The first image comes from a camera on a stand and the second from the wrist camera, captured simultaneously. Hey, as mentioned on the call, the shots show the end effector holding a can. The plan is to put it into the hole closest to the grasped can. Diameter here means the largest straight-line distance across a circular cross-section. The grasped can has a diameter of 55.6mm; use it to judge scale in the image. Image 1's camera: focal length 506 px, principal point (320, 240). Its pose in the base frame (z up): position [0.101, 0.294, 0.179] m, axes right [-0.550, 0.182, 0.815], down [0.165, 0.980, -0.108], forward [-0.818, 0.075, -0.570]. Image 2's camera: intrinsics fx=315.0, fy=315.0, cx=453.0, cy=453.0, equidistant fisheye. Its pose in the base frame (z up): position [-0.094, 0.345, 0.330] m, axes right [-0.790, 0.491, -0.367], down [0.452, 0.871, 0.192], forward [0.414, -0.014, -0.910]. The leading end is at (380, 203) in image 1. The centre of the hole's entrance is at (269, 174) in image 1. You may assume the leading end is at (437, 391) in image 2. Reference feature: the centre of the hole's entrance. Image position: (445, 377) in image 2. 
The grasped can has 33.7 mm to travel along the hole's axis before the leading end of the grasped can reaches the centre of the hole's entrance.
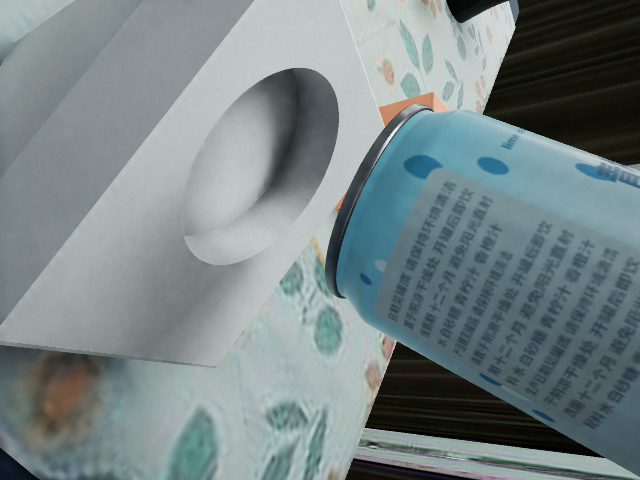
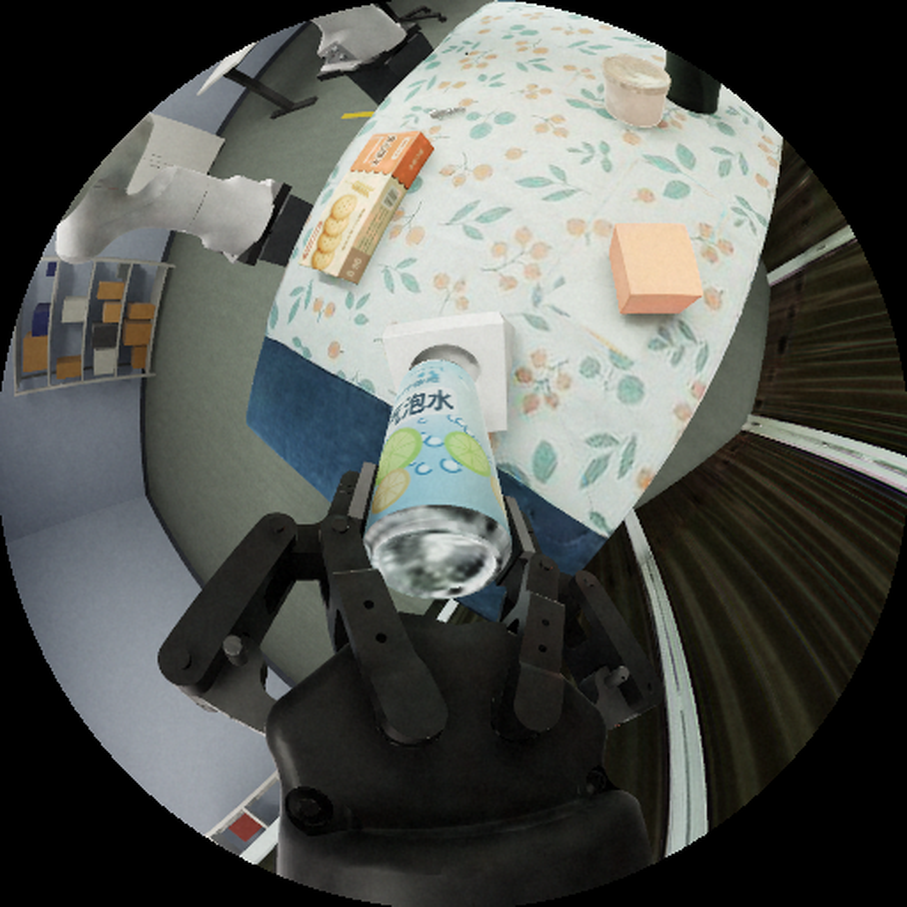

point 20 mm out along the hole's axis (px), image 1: (322, 209)
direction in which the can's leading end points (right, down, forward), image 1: [-0.83, -0.43, 0.35]
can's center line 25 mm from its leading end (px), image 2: (437, 407)
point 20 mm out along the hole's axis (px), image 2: (445, 390)
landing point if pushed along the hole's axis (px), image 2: (438, 369)
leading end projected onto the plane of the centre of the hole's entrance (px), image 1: (282, 142)
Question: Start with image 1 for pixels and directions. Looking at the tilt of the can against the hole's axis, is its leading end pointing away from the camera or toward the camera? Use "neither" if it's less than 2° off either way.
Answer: toward
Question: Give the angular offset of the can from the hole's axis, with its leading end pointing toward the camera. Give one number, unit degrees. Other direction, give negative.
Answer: 3
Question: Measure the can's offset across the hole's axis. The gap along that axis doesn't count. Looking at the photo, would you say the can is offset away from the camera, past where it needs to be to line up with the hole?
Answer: No
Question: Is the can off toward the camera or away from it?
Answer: toward
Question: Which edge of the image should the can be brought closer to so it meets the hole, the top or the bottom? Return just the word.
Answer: bottom
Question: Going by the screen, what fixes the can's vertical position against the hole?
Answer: Bring it lower
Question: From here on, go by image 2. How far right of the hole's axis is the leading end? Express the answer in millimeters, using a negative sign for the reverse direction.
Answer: -6
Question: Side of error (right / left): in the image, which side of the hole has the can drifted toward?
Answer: Left
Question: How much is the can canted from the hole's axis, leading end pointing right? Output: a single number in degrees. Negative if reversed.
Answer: -1
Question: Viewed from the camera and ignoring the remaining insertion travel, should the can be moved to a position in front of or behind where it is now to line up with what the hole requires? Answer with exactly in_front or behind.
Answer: behind
